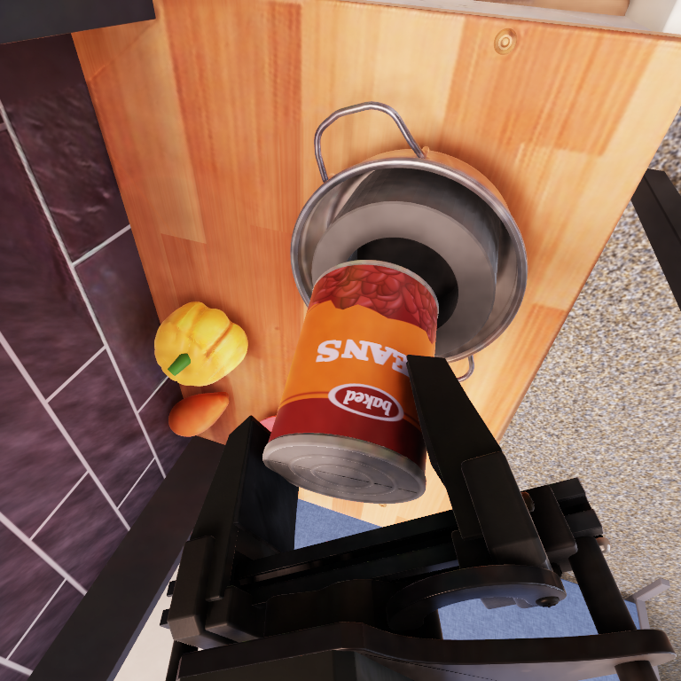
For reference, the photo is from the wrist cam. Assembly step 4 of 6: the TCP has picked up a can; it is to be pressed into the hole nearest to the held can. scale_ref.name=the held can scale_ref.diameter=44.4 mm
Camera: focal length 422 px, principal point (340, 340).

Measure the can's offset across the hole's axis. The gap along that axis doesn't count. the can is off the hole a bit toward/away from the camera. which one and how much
toward, 3 mm
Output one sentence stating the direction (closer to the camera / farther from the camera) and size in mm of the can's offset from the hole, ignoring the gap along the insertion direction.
The can is 3 mm closer to the camera.
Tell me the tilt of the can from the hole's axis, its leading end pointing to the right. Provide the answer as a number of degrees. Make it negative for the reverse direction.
-9
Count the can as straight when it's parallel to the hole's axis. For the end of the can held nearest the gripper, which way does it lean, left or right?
right
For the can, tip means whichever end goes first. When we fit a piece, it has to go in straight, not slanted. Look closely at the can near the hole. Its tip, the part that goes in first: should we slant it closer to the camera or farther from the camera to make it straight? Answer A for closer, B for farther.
B
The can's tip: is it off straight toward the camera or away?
Toward, by 11°.
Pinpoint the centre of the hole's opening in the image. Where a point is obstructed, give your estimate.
(397, 291)
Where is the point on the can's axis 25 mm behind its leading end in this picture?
(363, 365)
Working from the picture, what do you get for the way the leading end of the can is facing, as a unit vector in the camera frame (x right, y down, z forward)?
[0.19, -0.80, 0.56]
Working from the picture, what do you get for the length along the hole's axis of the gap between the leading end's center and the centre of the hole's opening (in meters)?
0.017 m
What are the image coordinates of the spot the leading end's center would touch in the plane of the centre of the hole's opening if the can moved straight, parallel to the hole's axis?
(385, 279)
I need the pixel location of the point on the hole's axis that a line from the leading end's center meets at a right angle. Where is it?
(387, 318)
